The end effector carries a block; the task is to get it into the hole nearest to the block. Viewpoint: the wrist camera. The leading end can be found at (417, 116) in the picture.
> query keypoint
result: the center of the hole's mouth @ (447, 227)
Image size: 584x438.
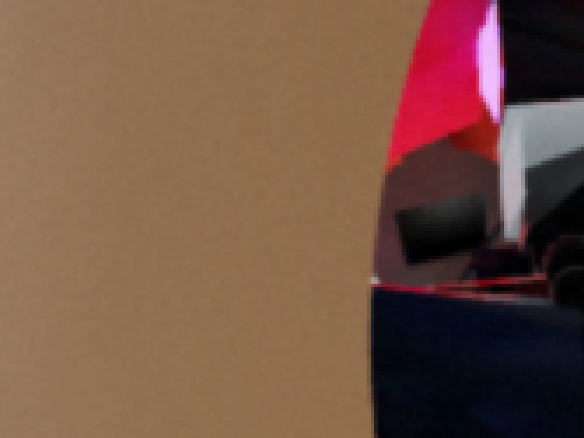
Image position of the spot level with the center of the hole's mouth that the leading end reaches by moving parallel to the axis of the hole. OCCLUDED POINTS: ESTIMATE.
(430, 227)

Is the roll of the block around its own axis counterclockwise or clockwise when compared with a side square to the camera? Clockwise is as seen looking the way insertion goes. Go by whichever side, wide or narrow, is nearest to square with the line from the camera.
counterclockwise

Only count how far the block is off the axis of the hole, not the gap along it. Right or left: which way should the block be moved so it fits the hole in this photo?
right

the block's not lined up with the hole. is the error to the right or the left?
to the left

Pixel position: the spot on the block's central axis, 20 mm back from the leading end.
(413, 68)

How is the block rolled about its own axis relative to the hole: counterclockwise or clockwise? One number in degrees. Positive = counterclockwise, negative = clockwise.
12
